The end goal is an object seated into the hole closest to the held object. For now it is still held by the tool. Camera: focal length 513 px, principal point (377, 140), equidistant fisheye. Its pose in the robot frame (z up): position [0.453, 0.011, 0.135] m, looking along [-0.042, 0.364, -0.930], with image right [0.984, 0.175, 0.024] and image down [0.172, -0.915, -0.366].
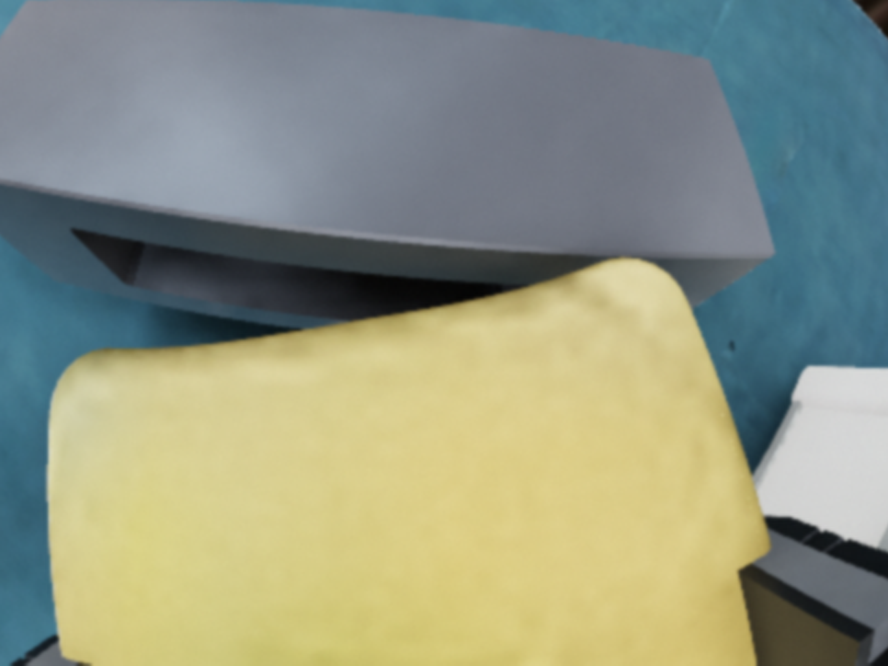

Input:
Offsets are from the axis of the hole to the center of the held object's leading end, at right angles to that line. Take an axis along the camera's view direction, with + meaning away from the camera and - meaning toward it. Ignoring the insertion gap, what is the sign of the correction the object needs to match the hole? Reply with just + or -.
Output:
+

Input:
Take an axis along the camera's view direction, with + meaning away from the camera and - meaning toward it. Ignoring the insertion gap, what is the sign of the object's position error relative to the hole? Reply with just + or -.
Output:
-

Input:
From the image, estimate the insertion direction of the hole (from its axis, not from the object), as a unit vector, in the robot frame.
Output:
[-0.08, 0.97, -0.25]

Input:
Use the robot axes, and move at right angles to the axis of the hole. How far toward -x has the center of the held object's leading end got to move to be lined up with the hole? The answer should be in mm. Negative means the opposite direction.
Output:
10.5

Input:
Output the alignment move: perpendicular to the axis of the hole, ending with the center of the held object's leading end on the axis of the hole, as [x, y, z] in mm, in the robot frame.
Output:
[-10.5, -5.0, -16.4]

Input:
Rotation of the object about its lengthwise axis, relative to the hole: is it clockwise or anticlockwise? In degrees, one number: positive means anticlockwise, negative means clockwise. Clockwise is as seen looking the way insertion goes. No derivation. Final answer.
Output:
9

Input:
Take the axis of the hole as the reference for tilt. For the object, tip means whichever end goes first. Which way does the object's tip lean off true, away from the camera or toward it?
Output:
Away

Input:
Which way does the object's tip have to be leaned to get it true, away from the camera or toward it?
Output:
Toward

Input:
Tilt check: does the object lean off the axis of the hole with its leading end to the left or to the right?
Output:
Left

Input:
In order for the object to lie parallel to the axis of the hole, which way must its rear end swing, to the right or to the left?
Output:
Left

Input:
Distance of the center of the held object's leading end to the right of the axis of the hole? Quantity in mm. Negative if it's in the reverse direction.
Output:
9.4

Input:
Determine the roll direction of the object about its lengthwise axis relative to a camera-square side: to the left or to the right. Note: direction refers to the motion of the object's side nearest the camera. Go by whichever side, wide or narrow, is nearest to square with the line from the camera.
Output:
Left

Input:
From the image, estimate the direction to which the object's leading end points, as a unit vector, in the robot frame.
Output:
[-0.32, 0.89, -0.32]

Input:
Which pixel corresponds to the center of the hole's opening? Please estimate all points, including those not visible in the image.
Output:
(296, 293)

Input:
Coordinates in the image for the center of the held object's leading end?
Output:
(357, 347)

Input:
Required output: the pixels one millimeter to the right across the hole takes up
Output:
6.2

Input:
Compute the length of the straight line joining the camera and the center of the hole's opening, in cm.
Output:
8.4 cm

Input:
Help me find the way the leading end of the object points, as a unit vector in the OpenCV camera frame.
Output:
[-0.16, -0.75, 0.64]

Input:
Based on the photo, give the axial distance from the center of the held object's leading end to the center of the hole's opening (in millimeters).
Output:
11.5 mm

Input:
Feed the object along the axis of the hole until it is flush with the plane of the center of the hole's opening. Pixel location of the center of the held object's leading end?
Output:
(366, 262)

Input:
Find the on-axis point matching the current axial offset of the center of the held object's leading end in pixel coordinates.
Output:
(286, 362)
